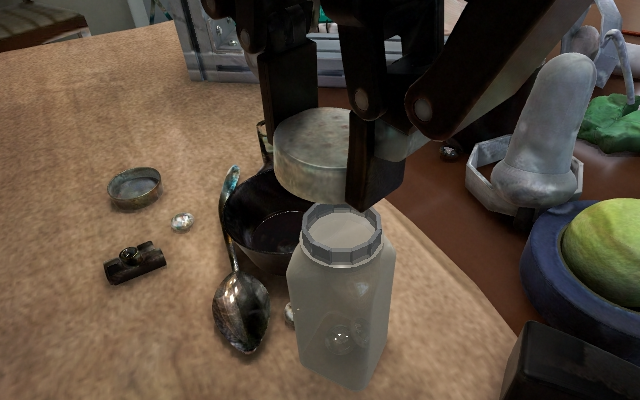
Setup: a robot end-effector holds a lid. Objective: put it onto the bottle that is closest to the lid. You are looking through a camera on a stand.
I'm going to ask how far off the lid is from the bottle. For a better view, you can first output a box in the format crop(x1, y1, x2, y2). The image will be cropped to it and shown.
crop(270, 80, 500, 310)
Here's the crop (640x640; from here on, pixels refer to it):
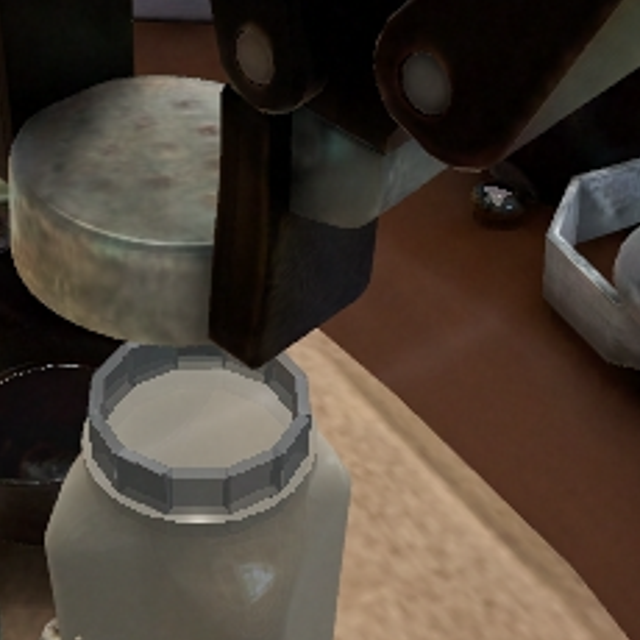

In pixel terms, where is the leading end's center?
[163, 251]

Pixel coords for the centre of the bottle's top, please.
[198, 395]

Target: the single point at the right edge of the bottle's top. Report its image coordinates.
[311, 392]

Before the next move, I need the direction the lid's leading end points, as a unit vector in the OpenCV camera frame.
[-0.05, 0.75, 0.66]

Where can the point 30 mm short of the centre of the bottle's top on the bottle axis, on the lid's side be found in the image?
[196, 240]

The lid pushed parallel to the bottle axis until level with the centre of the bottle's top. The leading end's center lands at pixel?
[169, 422]

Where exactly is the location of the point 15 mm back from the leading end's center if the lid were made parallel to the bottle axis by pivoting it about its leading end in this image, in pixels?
[159, 155]

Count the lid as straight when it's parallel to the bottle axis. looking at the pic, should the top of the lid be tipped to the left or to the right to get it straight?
left

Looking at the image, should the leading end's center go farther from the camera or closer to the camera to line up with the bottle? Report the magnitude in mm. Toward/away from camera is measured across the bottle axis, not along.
farther, 6.0 mm

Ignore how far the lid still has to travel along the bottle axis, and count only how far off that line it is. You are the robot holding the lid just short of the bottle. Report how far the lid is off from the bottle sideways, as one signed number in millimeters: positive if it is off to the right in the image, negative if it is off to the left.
-4.6 mm

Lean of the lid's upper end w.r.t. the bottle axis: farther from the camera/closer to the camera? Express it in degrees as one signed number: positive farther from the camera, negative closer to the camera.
-0.5

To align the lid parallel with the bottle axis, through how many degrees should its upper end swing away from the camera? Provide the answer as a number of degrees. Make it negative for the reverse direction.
0.5
